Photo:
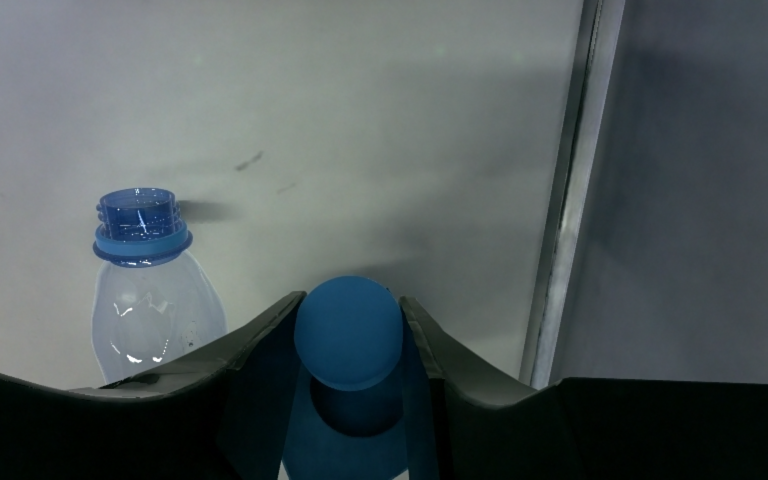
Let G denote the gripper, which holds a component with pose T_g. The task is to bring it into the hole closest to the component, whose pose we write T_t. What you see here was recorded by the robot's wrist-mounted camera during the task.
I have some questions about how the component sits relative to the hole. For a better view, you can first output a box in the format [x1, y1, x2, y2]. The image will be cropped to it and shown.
[190, 200, 440, 450]
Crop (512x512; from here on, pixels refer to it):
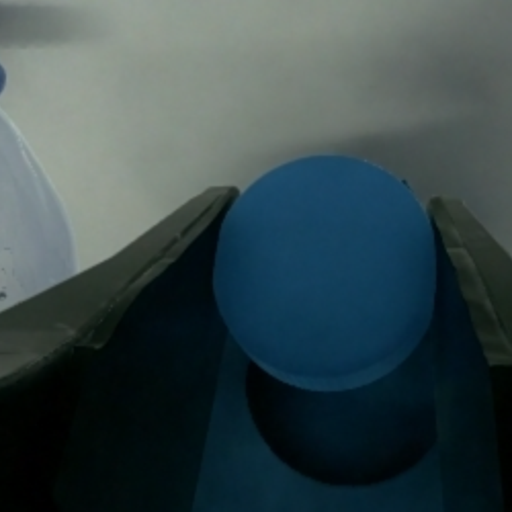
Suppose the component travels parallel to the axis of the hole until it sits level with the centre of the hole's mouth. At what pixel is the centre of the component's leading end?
(322, 334)
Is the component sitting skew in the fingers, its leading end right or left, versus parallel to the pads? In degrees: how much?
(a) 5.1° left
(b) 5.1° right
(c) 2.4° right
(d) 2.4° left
c
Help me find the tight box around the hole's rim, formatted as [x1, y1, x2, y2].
[245, 271, 455, 486]
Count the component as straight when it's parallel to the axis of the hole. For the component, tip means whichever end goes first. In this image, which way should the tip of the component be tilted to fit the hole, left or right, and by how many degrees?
Left, 6.5 degrees
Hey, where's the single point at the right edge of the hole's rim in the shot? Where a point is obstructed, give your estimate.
(454, 394)
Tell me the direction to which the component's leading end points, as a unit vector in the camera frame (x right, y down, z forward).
[0.02, 0.44, 0.90]
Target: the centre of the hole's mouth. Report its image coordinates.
(351, 372)
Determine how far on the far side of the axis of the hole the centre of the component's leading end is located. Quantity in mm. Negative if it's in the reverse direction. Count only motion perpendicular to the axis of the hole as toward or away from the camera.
5.4
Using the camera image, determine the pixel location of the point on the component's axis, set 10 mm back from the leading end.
(325, 262)
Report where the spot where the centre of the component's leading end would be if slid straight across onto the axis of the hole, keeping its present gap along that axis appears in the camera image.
(365, 322)
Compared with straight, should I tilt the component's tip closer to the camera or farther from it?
Closer to the camera.
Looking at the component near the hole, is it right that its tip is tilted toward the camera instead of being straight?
No
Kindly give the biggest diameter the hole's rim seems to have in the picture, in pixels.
214 px
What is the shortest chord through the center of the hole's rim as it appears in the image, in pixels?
210 px
